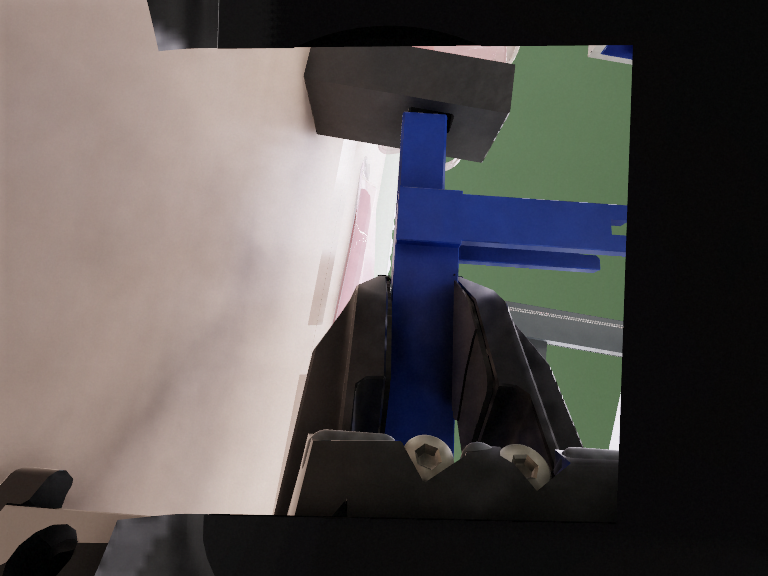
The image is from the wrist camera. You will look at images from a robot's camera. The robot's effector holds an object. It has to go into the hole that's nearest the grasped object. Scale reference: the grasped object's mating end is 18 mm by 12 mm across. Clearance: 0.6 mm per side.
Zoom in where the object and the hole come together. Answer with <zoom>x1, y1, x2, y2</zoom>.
<zoom>320, 50, 530, 260</zoom>
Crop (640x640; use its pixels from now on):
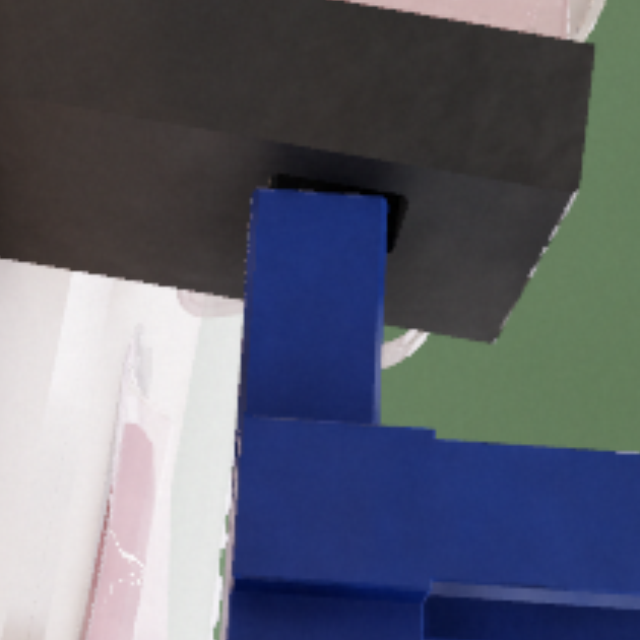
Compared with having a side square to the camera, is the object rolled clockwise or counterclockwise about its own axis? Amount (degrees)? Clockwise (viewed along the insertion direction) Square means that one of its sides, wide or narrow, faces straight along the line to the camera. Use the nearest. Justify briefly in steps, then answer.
Across its leading end, its midline runs from [250, 212] to [381, 221]
Square to the camera, that would run from [250, 216] to [382, 218]
So it's rolled about 4° clockwise
=> Clockwise, 4°
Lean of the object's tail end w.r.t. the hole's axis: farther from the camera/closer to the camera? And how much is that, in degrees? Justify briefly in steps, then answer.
If it were straight, the object would be seen about 53° from end-on
It's seen about 53° from end-on
Its tail end leans 53 - 53 = 0°
=> 0°
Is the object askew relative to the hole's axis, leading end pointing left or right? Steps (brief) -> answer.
Leading end at [315, 217]
50 mm back along its center line: [297, 560]
If it were straight, that would be at [259, 558]
The difference has a component of 38.3 px right
At about 7.88 px/mm, that's 38.3 / 7.88 = 4.9 mm
Its tail end leans asin(4.9 / 50) = 6° that way, so its leading end points left
=> Left
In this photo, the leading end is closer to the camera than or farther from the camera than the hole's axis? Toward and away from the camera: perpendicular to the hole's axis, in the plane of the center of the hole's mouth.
Closer
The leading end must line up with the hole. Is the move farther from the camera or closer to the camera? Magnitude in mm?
Farther, 3.9 mm
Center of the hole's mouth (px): [333, 215]
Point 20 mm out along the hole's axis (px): [312, 342]
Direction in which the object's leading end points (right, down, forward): [0.07, -0.97, 0.23]
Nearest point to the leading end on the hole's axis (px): [329, 237]
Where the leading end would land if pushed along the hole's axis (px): [319, 195]
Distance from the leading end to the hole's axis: 4.5 mm
